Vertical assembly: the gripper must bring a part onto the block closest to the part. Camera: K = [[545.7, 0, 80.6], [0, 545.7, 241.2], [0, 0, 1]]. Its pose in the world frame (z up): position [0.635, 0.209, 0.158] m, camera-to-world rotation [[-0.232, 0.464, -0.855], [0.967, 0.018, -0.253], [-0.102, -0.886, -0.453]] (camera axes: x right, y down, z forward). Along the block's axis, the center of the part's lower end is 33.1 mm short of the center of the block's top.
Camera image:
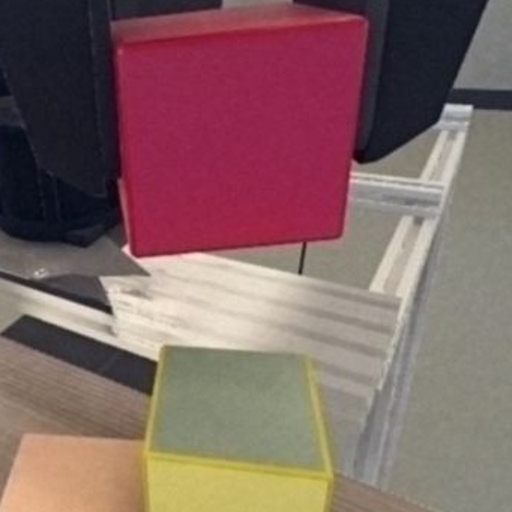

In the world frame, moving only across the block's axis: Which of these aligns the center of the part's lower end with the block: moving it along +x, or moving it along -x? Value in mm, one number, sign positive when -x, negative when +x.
-8

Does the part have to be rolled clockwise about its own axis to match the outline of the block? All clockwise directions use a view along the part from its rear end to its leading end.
Yes

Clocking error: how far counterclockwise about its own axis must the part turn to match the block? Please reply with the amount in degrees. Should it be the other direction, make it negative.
-14

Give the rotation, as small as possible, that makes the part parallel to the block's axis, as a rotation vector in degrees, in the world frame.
[0, 0, 0]

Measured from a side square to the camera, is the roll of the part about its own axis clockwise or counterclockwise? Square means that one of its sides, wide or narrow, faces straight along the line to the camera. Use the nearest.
Counterclockwise

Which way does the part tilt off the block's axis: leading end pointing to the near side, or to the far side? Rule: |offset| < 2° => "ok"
ok

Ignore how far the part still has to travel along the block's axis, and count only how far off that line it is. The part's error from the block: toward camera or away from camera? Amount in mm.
Away from camera, 8 mm.

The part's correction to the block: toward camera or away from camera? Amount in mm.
Toward camera, 8 mm.

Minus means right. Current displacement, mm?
4 mm

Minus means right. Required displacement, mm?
-4 mm

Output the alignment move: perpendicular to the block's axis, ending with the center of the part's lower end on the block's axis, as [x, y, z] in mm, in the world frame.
[8.4, 3.7, 0.0]

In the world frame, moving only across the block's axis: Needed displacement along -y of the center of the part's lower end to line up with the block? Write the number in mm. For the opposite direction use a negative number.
-4

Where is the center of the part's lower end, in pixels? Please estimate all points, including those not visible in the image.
(214, 211)

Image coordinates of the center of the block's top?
(233, 398)

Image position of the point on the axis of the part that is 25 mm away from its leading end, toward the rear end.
(215, 55)

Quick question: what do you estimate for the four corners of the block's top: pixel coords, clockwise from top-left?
(159, 341), (310, 351), (336, 478), (139, 455)

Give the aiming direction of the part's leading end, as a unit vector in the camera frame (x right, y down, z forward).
[0.11, 0.88, 0.45]

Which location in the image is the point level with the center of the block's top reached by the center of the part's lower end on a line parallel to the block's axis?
(213, 366)

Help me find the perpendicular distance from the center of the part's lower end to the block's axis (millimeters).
9 mm
